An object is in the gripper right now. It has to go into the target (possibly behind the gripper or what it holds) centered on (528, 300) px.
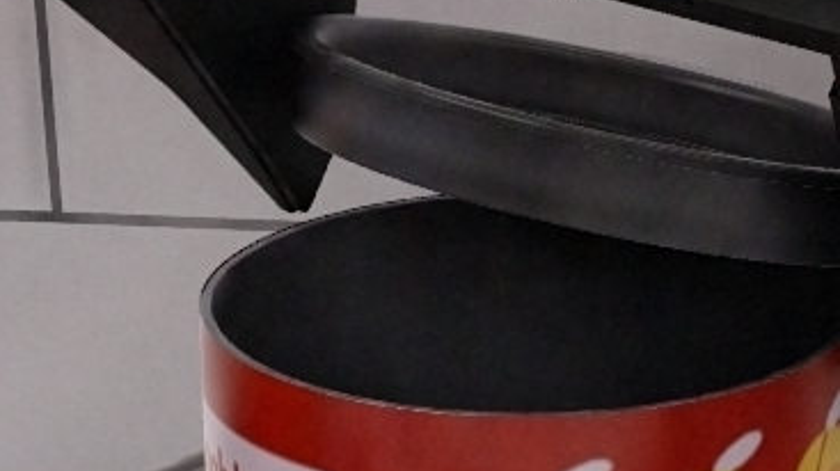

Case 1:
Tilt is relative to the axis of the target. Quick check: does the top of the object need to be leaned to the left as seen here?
Yes.

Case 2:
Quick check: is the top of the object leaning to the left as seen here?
No.

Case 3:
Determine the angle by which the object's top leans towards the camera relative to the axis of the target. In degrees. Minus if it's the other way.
-10

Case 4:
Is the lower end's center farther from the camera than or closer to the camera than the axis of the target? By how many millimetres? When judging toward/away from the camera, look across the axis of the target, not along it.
Farther, 2 mm

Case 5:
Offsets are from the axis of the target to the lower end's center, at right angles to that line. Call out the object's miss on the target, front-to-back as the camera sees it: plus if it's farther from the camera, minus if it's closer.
+2 mm
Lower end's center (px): (596, 190)
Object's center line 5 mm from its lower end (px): (606, 140)
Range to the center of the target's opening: 47.2 cm
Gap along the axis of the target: 11 mm
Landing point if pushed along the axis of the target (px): (597, 291)
